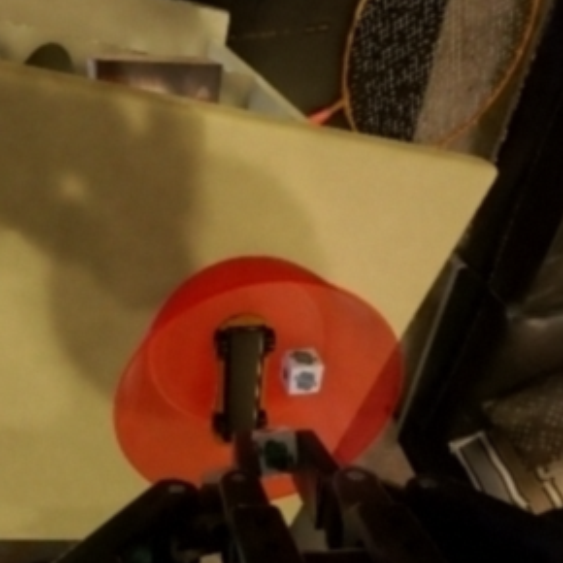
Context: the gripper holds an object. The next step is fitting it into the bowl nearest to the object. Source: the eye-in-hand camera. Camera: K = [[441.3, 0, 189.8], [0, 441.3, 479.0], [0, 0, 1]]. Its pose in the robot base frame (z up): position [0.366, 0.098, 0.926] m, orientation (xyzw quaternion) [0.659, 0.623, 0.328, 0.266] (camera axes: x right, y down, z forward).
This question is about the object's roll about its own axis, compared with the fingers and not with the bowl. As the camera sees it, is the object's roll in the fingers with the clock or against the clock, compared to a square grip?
against the clock
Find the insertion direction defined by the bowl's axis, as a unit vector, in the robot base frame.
[0.00, 0.00, -1.00]
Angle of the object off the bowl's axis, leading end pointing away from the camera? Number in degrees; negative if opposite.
36
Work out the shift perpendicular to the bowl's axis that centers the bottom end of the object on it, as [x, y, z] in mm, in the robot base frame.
[-0.1, -0.7, 0.0]
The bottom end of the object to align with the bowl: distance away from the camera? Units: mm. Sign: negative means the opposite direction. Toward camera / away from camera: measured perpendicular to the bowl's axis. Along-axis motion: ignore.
0
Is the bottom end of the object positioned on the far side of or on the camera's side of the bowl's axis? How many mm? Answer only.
0 mm
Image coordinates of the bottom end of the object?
(267, 448)
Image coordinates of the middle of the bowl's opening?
(257, 419)
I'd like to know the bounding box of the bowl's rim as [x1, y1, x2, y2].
[117, 282, 399, 503]
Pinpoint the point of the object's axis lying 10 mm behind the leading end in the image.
(272, 452)
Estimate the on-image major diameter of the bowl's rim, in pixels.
290
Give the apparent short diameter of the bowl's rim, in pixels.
210
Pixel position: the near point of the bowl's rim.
(219, 294)
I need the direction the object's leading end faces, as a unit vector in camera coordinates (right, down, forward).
[-0.01, -0.23, 0.97]
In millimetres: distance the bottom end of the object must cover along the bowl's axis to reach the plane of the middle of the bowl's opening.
17 mm
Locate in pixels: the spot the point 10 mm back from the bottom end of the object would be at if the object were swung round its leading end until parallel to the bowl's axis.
(273, 466)
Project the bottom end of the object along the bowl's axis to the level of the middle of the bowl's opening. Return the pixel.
(258, 419)
